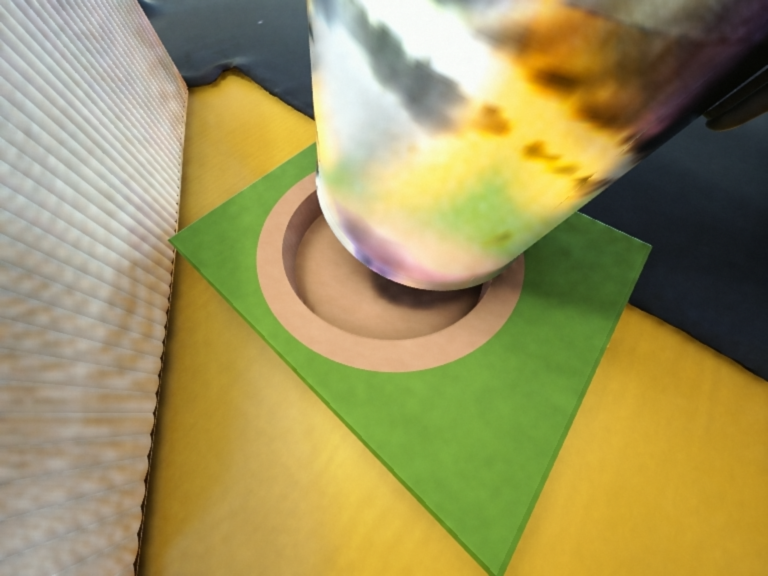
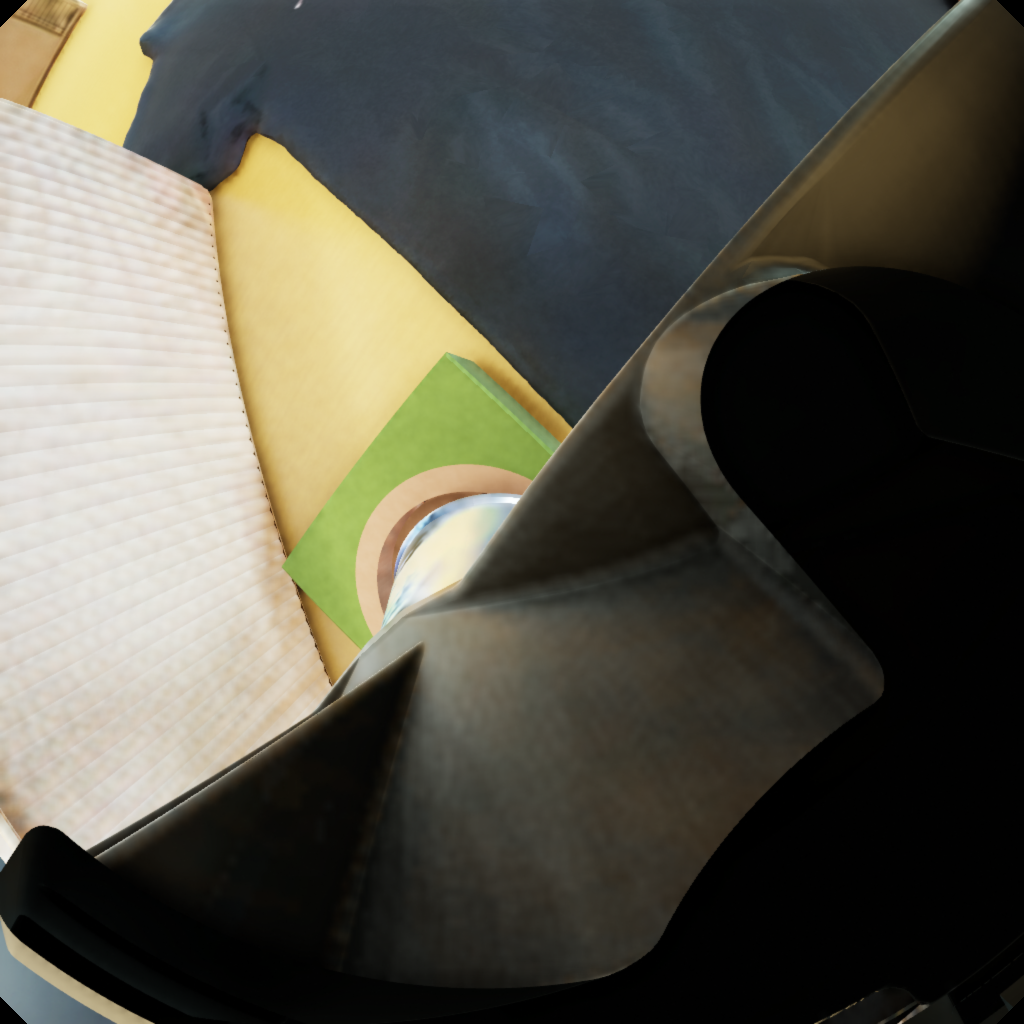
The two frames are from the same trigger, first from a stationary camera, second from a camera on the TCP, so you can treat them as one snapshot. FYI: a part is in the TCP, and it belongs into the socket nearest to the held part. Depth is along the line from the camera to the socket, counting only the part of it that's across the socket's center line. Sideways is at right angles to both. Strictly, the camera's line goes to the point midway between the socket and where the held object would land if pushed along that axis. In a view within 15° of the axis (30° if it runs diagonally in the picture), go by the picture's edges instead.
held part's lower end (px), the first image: (428, 184)
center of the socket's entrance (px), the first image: (386, 237)
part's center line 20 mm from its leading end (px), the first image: (453, 127)
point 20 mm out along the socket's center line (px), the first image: (385, 188)
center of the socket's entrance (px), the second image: (477, 600)
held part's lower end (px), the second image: (508, 597)
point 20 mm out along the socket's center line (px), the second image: (459, 626)
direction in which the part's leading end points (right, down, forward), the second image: [0.06, -0.44, 0.90]
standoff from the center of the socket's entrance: 13.9 mm
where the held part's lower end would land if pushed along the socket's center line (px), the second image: (517, 581)
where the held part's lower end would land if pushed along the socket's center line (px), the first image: (423, 217)
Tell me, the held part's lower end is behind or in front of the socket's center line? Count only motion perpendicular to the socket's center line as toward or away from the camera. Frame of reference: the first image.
behind
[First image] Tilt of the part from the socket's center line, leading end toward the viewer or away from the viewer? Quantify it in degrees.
13° away
